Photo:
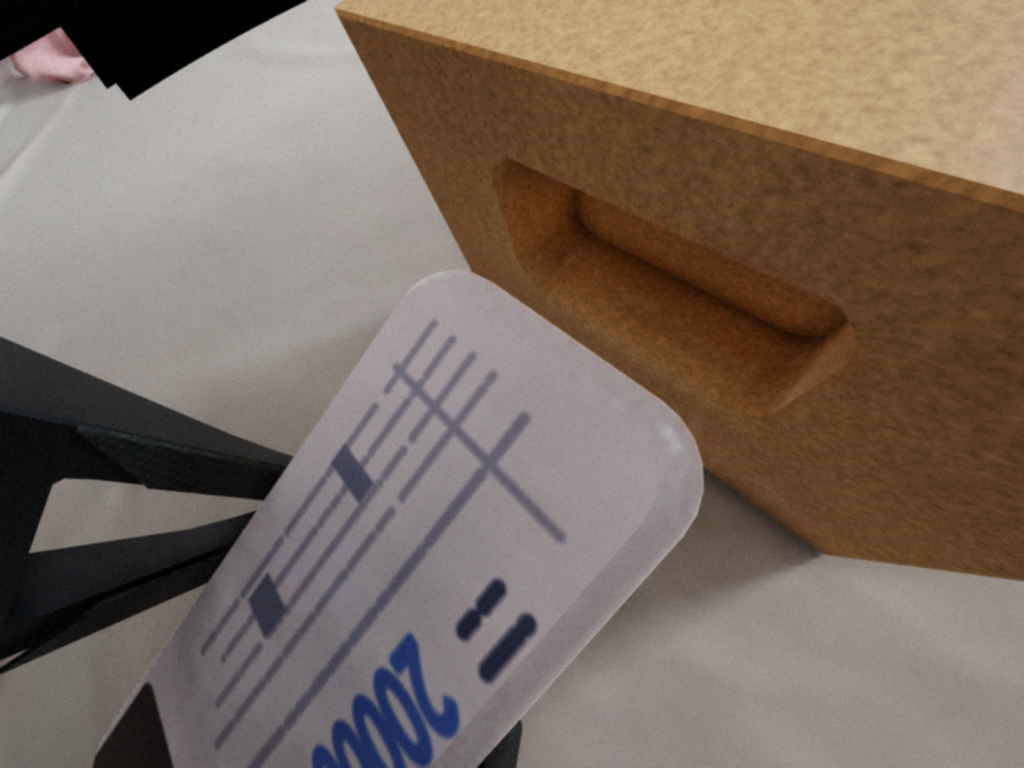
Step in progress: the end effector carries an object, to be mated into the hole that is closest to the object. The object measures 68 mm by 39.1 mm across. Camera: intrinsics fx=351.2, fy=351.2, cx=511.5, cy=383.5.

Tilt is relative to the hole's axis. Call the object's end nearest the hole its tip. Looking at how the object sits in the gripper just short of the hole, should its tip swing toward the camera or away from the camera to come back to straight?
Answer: Its tip should swing 14° away from the camera.
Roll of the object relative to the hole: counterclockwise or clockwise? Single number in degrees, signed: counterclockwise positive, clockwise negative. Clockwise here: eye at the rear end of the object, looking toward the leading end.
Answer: 0
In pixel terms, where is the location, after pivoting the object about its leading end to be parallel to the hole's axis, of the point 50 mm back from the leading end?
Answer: (409, 535)
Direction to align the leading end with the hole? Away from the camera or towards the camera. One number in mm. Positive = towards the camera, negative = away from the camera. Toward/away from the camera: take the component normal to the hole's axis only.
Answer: 3
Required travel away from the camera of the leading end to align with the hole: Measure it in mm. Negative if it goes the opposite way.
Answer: -3
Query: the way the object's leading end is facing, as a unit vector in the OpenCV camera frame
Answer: [0.60, -0.79, -0.12]
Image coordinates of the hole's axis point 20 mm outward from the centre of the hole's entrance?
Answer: (559, 363)
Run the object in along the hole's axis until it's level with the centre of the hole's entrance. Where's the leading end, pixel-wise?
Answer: (622, 301)
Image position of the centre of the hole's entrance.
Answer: (624, 292)
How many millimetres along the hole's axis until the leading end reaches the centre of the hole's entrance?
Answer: 14 mm
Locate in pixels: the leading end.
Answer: (579, 349)
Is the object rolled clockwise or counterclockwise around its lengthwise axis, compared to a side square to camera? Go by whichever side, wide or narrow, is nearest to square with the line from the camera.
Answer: Counterclockwise
